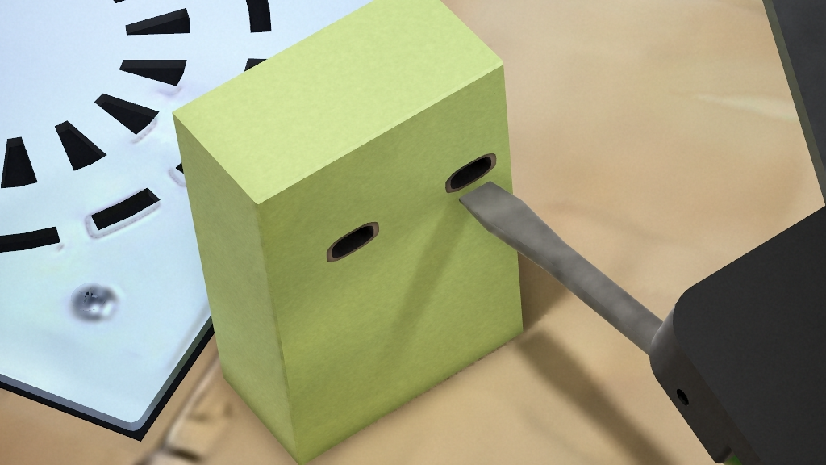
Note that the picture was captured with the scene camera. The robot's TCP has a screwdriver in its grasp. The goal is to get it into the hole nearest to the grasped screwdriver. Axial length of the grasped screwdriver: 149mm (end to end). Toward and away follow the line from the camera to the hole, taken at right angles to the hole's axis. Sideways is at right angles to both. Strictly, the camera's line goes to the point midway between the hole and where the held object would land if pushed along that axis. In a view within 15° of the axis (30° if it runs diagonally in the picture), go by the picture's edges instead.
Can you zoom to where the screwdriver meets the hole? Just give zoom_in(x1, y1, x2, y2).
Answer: zoom_in(380, 110, 600, 330)
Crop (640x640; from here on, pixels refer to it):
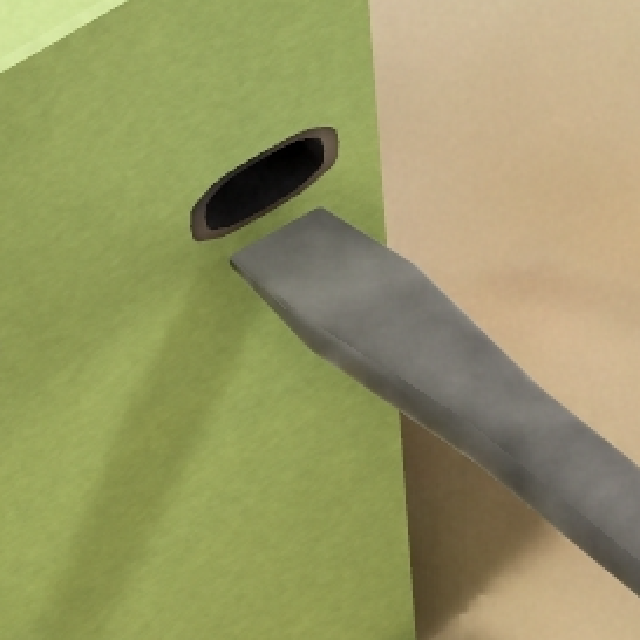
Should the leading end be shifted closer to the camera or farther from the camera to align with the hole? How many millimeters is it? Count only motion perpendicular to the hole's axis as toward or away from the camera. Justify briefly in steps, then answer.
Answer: Leading end at (275, 236), hole at (264, 183)
Gap along the axis ≈ 2.3 mm
Pushed straight in, it lands at (254, 214)
Its miss has a component of 15.1 px farther from the camera
Scale that way ≈ 8.89 px/mm
Offset = 15.1 / 8.89 = 1.7 mm
Answer: 1.7 mm closer
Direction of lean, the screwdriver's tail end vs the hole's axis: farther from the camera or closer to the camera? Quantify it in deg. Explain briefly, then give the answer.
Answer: If it were straight, the screwdriver would be seen about 56° from end-on
It's seen about 45° from end-on
Its tail end leans 56 - 45 = 11° closer to the camera, so its leading end points farther from the camera
Answer: 11 deg closer
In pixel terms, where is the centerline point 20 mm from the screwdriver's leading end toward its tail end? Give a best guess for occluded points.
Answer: (454, 380)
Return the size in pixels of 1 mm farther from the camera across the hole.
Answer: 8.9
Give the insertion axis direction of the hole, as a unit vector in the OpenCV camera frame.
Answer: [-0.57, -0.60, 0.56]
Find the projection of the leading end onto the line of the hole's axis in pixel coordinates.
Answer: (286, 204)
